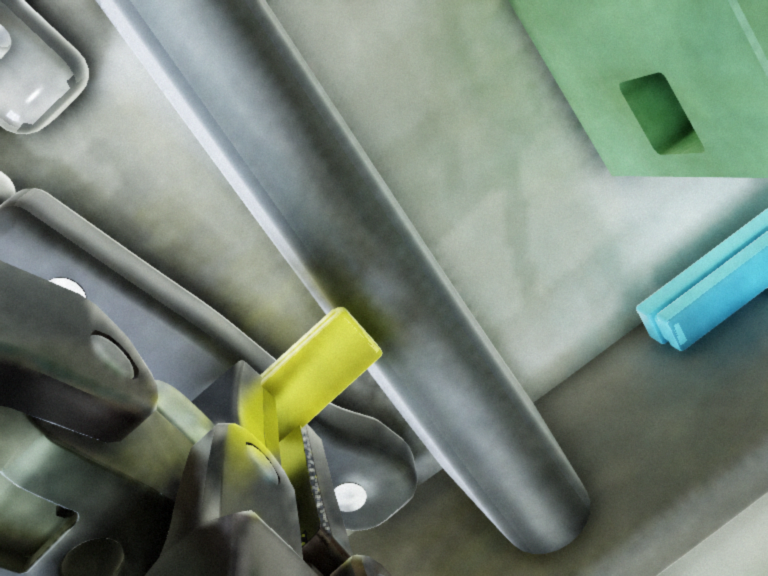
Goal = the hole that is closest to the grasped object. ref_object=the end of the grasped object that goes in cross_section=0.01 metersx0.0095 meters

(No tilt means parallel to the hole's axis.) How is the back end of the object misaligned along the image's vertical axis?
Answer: Tilted down

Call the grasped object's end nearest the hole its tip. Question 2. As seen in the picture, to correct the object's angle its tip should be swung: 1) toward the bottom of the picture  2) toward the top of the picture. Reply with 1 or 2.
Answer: 1

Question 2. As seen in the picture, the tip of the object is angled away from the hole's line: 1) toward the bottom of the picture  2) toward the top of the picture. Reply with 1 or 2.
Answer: 2
